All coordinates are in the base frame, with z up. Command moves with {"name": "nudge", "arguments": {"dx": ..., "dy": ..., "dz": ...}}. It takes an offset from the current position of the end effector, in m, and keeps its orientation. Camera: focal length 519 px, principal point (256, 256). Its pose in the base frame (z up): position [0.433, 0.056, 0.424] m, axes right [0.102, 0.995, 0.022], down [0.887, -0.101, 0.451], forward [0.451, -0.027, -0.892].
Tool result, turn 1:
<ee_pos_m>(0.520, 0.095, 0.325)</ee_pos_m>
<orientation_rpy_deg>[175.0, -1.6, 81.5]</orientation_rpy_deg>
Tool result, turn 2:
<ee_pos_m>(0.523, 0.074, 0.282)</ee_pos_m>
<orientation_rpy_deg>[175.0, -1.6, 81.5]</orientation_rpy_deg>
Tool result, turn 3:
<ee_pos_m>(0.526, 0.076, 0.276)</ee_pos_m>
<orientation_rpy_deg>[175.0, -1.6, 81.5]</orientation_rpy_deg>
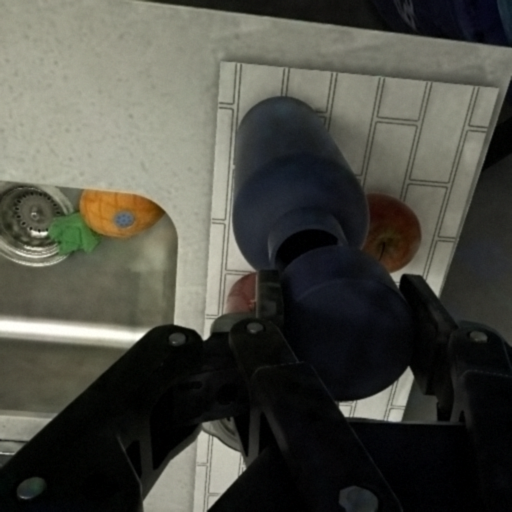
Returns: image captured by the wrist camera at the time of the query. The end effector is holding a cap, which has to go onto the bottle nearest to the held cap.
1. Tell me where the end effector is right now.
(0.526, 0.076, 0.276)
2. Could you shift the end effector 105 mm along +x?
{"name": "nudge", "arguments": {"dx": 0.105, "dy": 0.000, "dz": 0.000}}
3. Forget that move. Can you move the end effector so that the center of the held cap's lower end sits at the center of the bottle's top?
{"name": "nudge", "arguments": {"dx": 0.012, "dy": -0.002, "dz": -0.054}}
